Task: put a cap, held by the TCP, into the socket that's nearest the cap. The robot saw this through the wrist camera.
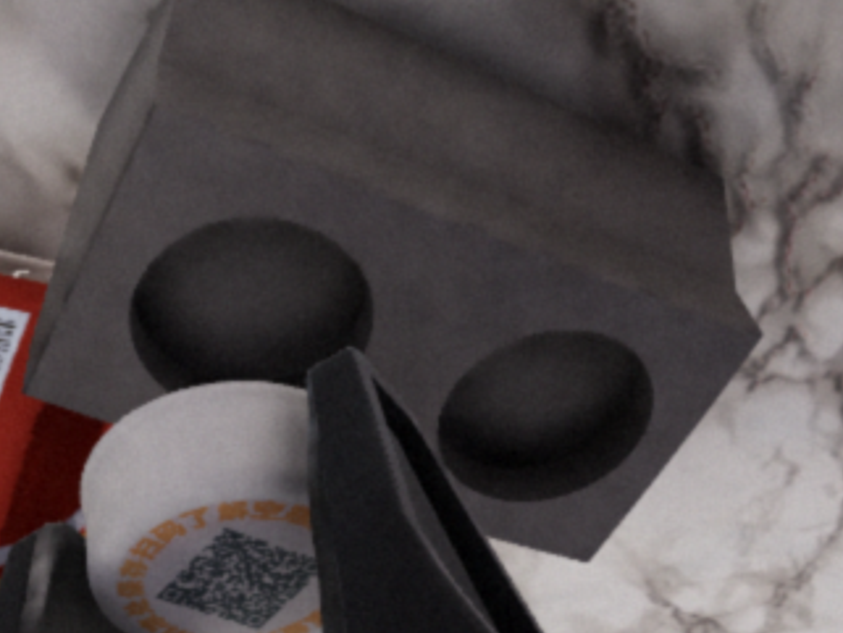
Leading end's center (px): [230, 485]
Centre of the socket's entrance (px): [251, 322]
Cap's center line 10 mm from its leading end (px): [239, 560]
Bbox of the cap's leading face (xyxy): [80, 378, 376, 576]
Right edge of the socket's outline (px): [373, 315]
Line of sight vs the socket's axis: 35.4 degrees
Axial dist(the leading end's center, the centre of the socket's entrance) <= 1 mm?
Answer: No
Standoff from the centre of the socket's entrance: 36 mm
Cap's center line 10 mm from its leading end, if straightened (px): [232, 554]
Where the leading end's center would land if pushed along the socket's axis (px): [223, 294]
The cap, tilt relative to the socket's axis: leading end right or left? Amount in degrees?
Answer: Left, 3.7 degrees
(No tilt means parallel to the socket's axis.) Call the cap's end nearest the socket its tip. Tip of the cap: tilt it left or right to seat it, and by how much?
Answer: Right by 3.7°
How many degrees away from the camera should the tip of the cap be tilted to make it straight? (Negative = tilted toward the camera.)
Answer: 5.7°
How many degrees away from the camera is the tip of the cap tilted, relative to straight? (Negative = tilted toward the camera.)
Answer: -5.7°
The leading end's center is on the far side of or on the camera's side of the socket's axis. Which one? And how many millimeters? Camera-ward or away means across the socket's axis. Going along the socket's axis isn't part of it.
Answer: Camera's side, 5 mm
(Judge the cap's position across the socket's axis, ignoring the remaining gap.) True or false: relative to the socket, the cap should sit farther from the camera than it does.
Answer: True
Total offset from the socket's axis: 6 mm
